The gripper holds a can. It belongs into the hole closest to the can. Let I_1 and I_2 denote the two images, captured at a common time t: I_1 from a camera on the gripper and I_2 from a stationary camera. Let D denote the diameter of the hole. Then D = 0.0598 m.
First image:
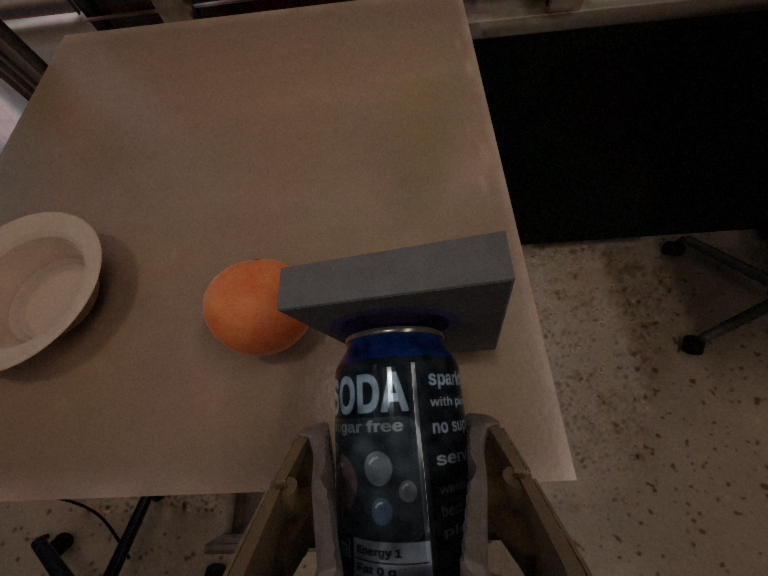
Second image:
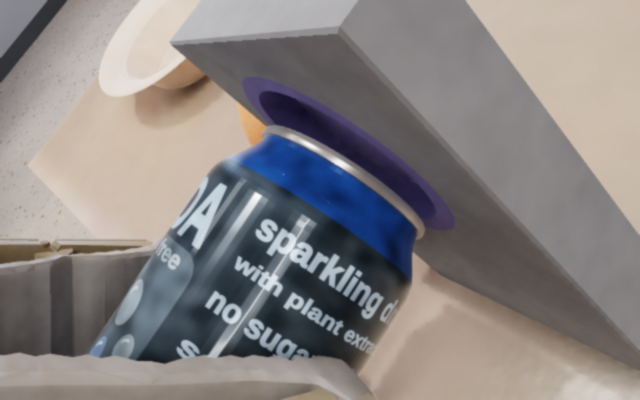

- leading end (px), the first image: (394, 337)
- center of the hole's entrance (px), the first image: (394, 327)
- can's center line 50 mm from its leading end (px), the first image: (400, 436)
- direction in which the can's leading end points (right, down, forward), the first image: [-0.05, -0.93, 0.36]
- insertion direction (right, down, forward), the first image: [-0.03, -0.93, 0.37]
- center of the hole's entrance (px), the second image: (345, 158)
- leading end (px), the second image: (344, 179)
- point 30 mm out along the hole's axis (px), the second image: (284, 245)
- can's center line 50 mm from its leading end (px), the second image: (247, 327)
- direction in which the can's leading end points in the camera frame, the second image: [0.55, -0.83, 0.13]
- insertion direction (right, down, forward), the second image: [0.57, -0.81, 0.13]
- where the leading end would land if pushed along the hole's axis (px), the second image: (353, 167)
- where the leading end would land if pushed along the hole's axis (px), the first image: (394, 330)
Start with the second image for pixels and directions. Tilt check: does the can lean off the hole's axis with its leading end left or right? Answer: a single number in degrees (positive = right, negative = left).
-1
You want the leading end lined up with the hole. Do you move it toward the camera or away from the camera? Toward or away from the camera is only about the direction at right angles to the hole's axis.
toward
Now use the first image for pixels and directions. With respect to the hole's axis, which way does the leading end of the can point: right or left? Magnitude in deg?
left, 1°
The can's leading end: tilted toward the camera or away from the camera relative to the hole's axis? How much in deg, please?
toward, 1°
